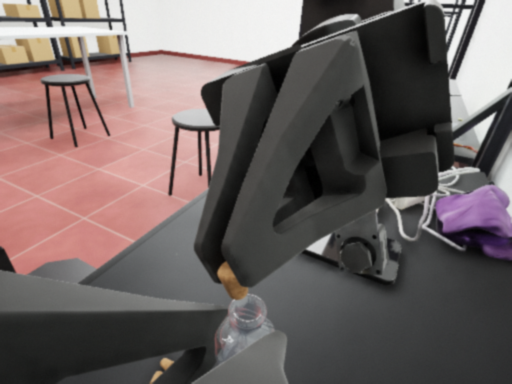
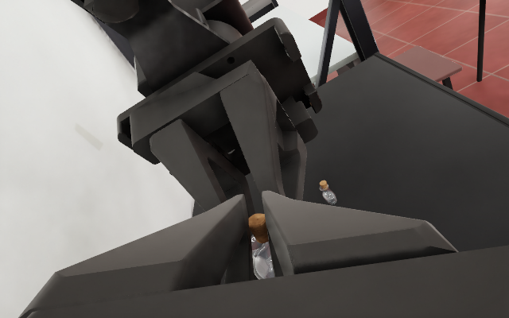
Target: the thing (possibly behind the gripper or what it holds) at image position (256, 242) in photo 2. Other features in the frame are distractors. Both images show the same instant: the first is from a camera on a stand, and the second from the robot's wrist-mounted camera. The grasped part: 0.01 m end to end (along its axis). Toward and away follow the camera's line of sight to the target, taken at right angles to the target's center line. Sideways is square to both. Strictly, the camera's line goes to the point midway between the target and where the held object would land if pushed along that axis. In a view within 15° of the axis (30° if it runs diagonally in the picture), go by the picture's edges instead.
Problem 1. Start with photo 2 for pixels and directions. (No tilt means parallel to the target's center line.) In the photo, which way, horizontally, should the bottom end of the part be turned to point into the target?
Right
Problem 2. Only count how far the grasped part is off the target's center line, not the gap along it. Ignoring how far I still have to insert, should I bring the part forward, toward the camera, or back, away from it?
I should bring it back.
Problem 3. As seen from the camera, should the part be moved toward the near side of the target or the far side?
far
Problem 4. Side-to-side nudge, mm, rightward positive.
-3 mm
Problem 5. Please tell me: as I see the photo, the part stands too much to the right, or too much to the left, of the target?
Too much to the right
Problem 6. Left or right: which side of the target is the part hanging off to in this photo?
right
